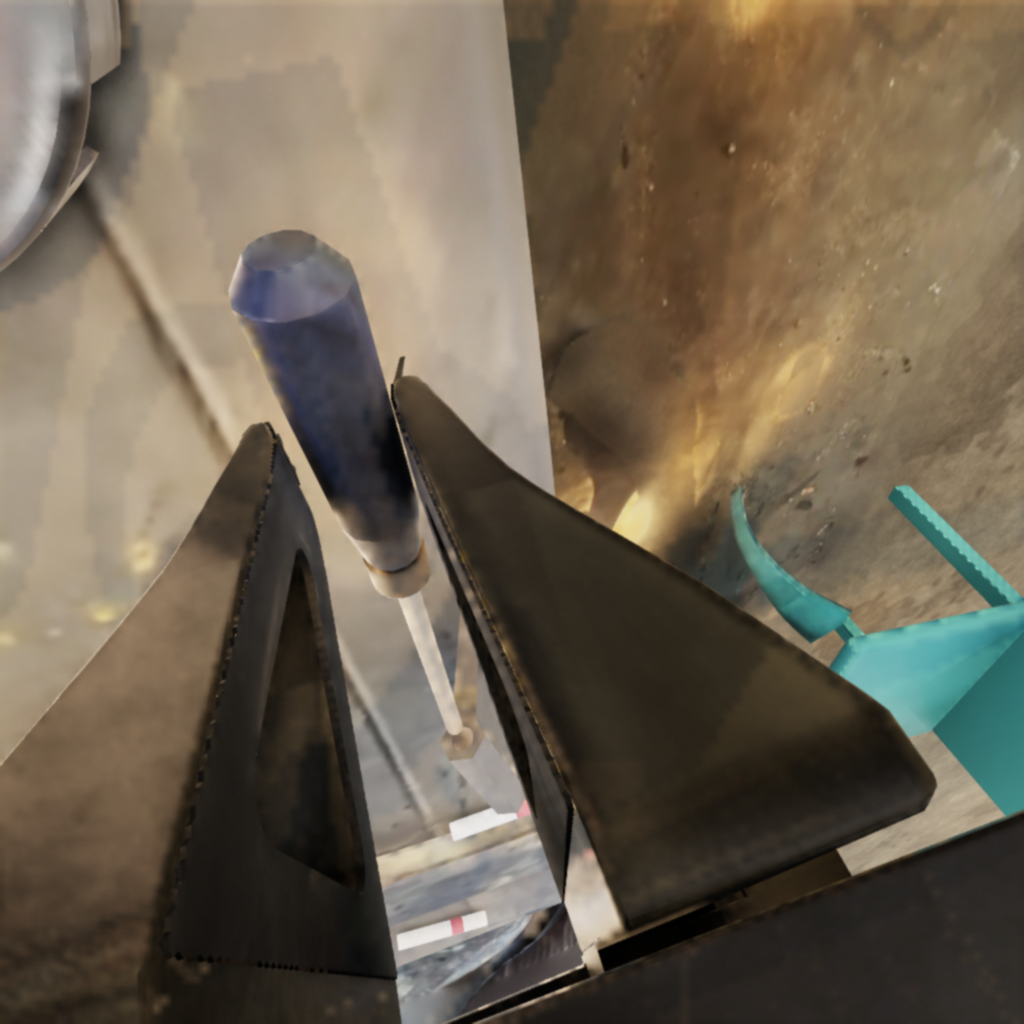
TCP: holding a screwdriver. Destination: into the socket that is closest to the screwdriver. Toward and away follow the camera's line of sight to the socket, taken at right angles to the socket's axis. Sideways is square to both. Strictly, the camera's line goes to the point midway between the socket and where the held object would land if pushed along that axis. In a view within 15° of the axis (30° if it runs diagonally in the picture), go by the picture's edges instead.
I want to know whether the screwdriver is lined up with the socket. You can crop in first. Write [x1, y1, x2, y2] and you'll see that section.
[380, 670, 490, 780]
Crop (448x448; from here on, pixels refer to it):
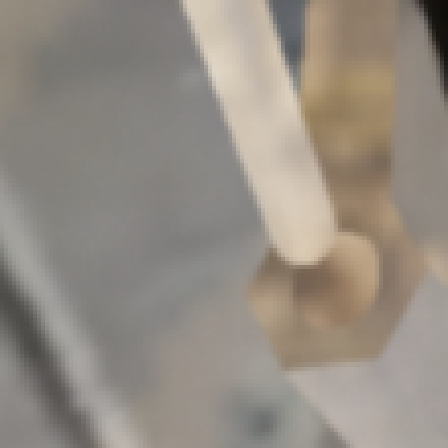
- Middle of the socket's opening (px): (336, 280)
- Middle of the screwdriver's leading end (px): (305, 234)
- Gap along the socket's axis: 3 mm
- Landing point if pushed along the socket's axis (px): (319, 252)
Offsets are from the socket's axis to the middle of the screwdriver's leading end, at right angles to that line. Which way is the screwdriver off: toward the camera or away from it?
Away from the camera, 2 mm.
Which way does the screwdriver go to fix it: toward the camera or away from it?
Toward the camera, 2 mm.
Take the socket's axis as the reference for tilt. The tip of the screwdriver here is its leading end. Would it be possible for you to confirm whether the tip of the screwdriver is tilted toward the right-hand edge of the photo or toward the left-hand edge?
It is tilted toward the left-hand edge.
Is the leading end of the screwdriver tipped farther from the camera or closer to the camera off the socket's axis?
Farther
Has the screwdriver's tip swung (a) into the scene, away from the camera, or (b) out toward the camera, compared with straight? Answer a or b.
a
